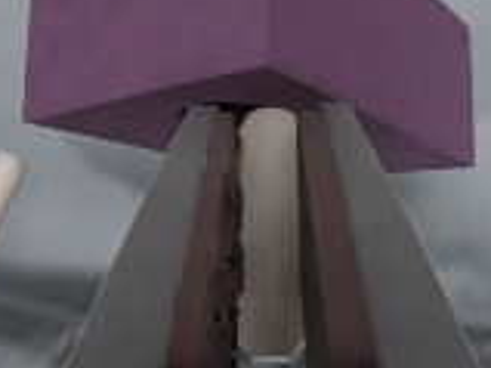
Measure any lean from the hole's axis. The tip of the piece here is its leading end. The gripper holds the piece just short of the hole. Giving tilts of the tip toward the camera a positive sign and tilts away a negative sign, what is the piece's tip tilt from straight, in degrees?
-12°
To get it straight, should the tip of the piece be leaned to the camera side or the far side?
Lean it 12° to the camera side.
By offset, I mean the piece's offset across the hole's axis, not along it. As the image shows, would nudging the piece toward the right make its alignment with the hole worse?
Yes
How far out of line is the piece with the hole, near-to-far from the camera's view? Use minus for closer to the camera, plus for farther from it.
-9.8 mm
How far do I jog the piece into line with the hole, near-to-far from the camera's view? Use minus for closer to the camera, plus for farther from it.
+9.8 mm
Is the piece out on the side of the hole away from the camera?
No
